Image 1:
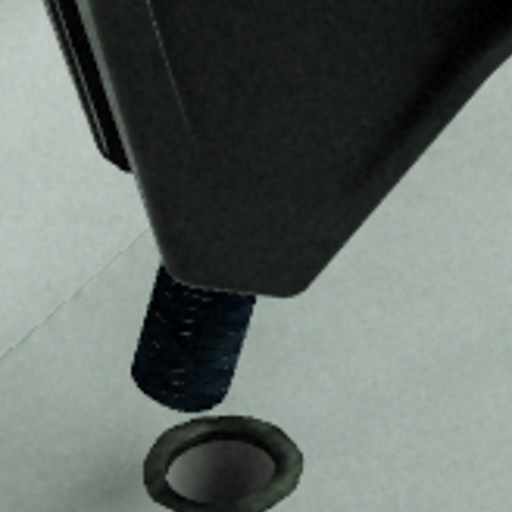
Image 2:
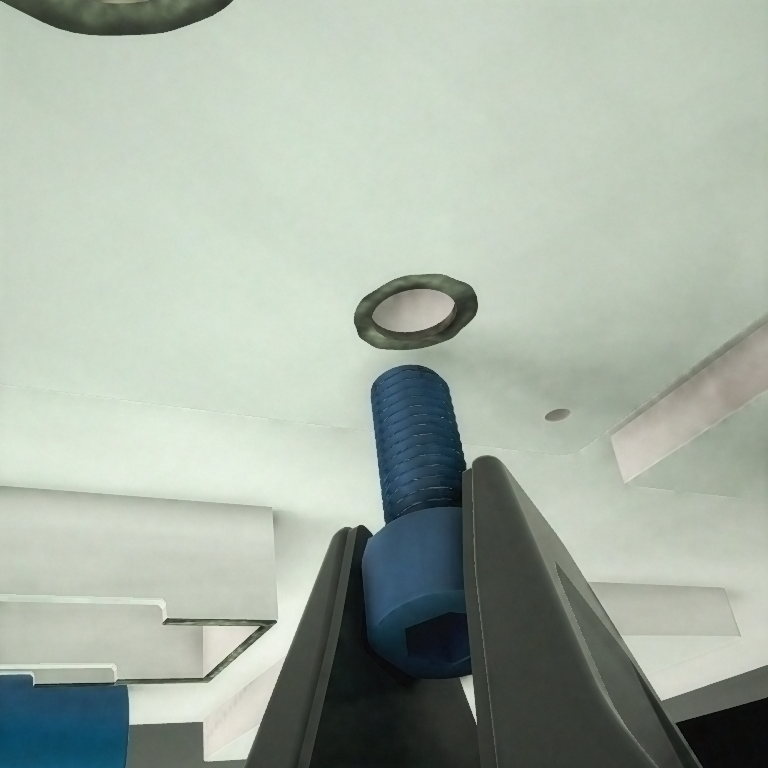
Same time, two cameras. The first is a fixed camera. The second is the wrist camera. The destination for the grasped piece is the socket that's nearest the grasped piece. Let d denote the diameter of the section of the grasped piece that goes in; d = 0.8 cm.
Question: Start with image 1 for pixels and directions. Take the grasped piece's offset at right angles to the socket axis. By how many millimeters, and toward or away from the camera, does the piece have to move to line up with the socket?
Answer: 2.2 mm toward the camera.
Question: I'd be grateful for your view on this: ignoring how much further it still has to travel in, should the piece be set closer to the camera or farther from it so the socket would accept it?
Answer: closer
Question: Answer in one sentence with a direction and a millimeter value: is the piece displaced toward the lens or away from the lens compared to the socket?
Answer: It is displaced 2.2 mm away from the lens.
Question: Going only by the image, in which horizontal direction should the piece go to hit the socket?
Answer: Rightward
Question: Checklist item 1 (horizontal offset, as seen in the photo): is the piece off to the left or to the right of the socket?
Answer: Left
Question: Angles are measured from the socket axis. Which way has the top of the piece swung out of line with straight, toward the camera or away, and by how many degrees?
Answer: Toward the camera, 3°
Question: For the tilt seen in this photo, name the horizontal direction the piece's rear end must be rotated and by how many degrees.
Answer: Left, 17°
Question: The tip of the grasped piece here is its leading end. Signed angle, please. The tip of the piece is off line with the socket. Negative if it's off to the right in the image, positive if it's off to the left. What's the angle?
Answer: 17°
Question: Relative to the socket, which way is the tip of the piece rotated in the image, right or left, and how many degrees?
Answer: Left, 17 degrees
